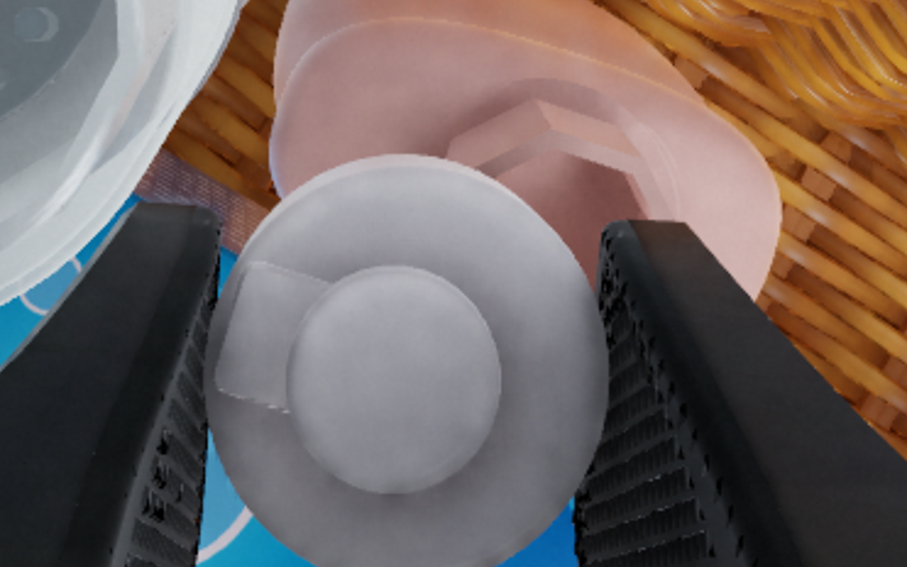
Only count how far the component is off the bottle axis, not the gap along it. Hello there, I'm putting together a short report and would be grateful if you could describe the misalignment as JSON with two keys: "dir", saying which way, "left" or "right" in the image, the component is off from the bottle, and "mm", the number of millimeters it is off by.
{"dir": "left", "mm": 12.9}
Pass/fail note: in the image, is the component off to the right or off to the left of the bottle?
Off to the left
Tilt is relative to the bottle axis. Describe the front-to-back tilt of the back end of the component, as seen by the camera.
Leaning toward the camera
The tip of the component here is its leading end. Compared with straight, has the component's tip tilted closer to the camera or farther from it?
Farther from the camera.
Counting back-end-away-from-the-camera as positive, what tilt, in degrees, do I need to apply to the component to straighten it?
8.3 degrees
